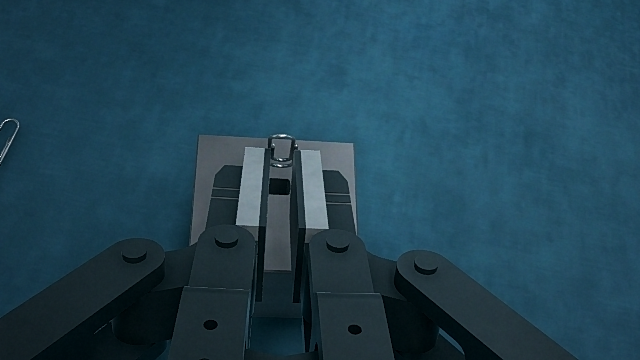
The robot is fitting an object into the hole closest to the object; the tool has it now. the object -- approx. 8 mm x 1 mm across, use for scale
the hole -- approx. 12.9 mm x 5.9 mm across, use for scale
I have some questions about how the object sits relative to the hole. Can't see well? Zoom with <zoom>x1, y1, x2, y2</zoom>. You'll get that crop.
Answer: <zoom>170, 70, 370, 270</zoom>
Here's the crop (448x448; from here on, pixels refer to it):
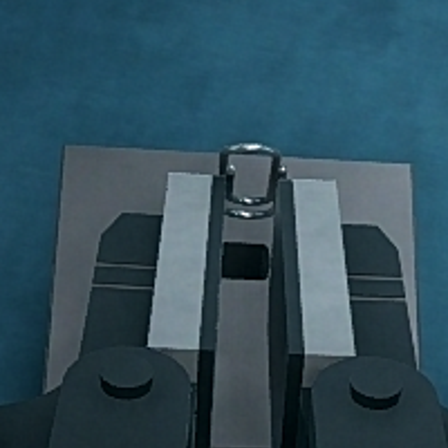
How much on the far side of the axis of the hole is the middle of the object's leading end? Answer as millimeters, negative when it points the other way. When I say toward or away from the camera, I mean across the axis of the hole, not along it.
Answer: -5.2
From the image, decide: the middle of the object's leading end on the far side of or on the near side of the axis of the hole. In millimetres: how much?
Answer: Near side, 5.2 mm
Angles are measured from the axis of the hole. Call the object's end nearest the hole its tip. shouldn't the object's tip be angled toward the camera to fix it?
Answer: yes
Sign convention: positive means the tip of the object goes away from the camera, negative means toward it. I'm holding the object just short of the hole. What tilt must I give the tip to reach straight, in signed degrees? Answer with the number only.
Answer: -15
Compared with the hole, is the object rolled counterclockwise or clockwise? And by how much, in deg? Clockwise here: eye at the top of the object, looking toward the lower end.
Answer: Clockwise, 1°
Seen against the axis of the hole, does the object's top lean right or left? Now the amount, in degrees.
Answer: Left, 1°
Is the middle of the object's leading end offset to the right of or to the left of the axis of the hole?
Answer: Right
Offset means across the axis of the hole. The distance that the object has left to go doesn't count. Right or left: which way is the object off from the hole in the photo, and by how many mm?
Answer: Right, 2.1 mm
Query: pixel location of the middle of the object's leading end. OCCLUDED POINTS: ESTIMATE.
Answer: (246, 216)
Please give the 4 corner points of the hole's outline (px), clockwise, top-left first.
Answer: (179, 239), (270, 244), (269, 281), (177, 276)
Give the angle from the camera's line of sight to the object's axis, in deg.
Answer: 16°
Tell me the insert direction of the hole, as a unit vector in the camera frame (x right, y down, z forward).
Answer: [-0.13, 0.48, 0.87]
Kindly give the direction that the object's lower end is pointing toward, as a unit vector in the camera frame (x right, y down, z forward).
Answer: [-0.08, 0.25, 0.96]
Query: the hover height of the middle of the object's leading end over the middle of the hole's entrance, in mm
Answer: 21.8 mm
